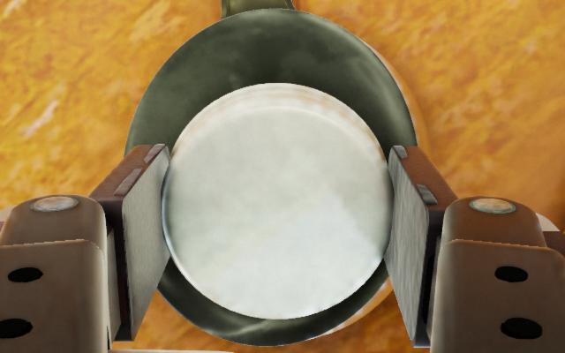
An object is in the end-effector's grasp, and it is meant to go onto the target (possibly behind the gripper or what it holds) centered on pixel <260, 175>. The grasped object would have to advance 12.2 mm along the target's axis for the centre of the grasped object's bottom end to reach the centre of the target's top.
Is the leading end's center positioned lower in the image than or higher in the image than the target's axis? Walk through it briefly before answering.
Leading end at [277, 194], target at [260, 175]
Gap along the axis ≈ 12.2 mm
Pushed straight on, it lands at [286, 194]
Its miss has a component of 19.1 px down in the image
Scale that way ≈ 4.65 px/mm
Offset = 19.1 / 4.65 = 4.1 mm
=> lower

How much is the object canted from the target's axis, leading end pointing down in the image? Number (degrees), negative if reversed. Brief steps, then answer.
Leading end at [277, 194]
10 mm back along its center line: [277, 212]
If it were straight, that would be at [268, 194]
The difference has a component of 17.3 px down in the image
At about 5.52 px/mm, that's 17.3 / 5.52 = 3.1 mm
Its back end leans asin(3.1 / 10) = 18° that way, so its leading end points up in the image
=> -18

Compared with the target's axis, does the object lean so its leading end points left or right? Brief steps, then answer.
Leading end at [277, 194]
10 mm back along its center line: [277, 212]
If it were straight, that would be at [268, 194]
The difference has a component of 8.6 px right
At about 5.43 px/mm, that's 8.6 / 5.43 = 1.6 mm
Its back end leans asin(1.6 / 10) = 9° that way, so its leading end points left
=> left

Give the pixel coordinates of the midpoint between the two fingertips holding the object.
[277, 198]

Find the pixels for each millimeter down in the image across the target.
4.6

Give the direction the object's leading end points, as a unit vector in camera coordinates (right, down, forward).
[-0.01, -0.29, 0.96]
